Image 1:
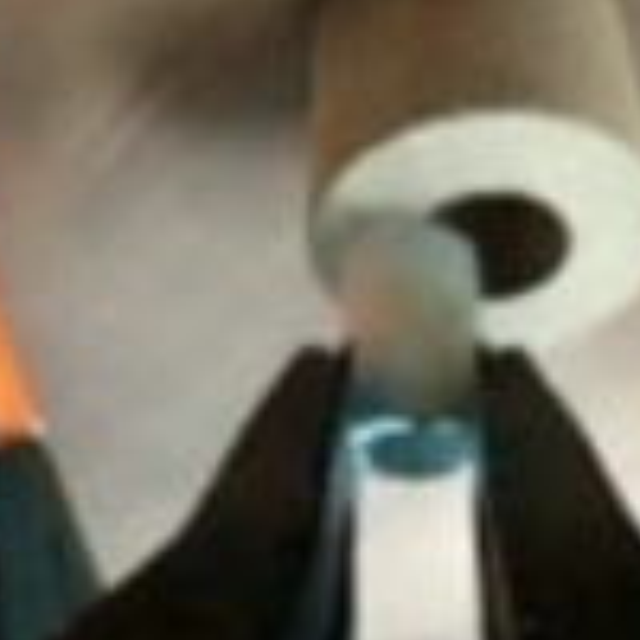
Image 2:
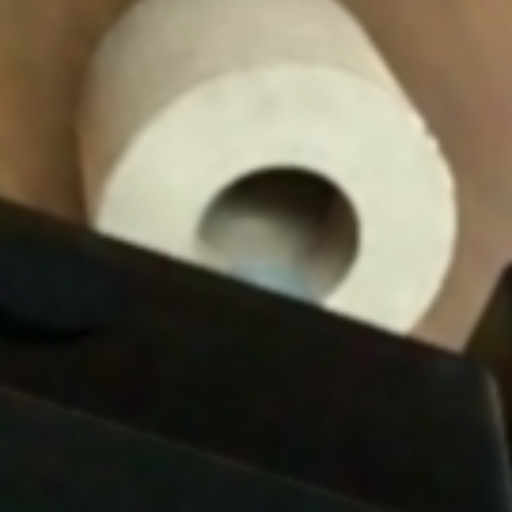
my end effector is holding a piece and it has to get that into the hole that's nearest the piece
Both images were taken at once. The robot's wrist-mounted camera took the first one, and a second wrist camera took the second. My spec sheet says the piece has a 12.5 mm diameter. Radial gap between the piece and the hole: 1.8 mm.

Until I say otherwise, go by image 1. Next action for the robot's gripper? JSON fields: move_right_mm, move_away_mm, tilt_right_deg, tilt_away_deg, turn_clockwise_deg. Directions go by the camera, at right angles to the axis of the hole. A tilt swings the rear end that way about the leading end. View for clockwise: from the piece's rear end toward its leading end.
{"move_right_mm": 7.6, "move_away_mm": 0.5, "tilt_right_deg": 1, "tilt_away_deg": -6, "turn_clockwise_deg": 0}
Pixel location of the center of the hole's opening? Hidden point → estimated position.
x=489, y=249
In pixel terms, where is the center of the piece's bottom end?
x=409, y=258
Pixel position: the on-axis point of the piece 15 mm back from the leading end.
x=413, y=397
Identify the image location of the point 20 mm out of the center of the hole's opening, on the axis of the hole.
x=506, y=424
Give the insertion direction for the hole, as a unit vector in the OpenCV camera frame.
[-0.03, -0.61, 0.79]
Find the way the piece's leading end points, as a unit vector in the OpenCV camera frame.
[-0.03, -0.69, 0.72]
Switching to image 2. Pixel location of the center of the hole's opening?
x=277, y=242
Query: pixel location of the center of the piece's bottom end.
x=252, y=315
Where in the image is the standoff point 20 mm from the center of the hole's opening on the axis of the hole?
x=316, y=348
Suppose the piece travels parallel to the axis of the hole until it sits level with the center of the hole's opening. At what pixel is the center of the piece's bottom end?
x=251, y=310
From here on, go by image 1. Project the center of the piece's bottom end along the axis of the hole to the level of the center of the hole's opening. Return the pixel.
x=409, y=251
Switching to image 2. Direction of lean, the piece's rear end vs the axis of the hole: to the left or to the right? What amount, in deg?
5° right
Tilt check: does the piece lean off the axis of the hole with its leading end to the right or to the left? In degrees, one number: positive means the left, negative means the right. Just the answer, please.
+5
